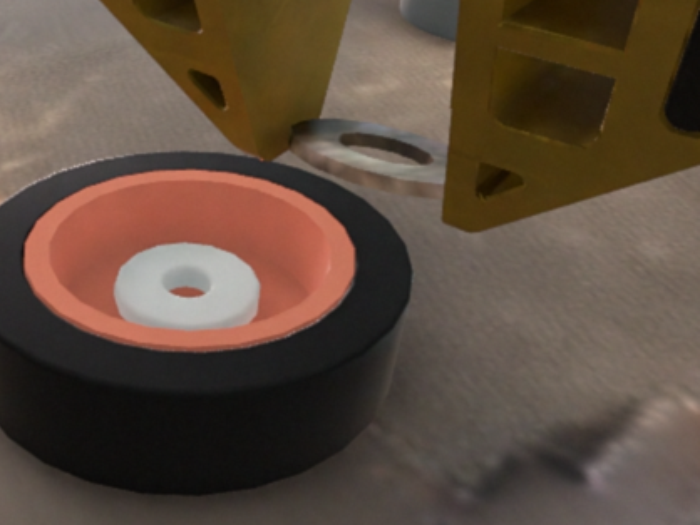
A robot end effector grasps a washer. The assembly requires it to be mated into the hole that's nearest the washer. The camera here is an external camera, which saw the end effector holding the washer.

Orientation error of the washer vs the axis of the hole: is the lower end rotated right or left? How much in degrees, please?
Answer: left, 6.0°

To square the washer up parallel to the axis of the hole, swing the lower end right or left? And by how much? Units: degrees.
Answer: right, 6.0°

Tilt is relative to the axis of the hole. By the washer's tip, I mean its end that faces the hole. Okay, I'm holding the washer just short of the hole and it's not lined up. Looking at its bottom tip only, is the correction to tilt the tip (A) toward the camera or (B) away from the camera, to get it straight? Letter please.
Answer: B

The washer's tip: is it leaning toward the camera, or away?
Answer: toward

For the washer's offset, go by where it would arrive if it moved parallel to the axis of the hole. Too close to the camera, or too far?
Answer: Too close.

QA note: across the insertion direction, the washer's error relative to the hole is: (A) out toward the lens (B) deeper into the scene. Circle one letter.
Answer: A
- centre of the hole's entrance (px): (190, 245)
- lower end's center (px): (381, 162)
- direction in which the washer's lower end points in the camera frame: [-0.17, 0.89, 0.42]
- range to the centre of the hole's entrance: 14.5 cm
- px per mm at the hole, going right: 6.2
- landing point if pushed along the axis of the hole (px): (357, 287)
